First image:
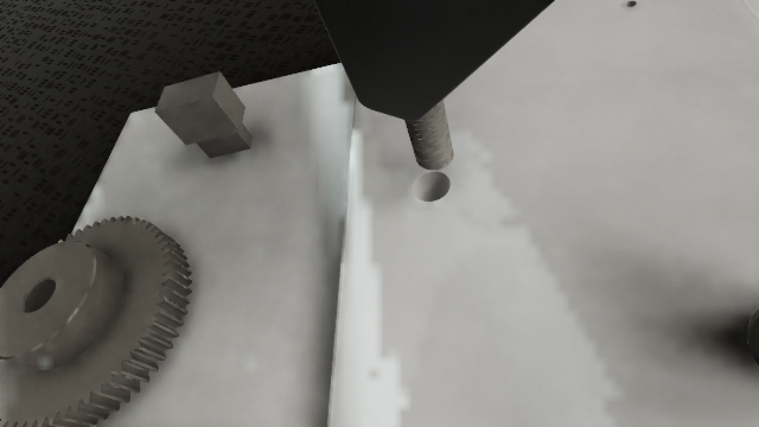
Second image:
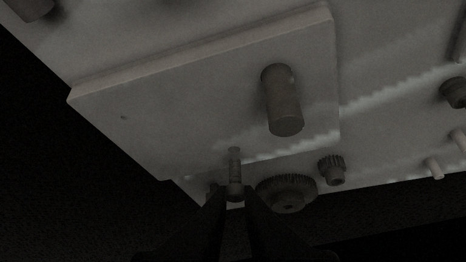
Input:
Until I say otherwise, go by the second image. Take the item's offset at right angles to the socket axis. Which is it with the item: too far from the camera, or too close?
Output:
Too close to the camera, 3 mm.
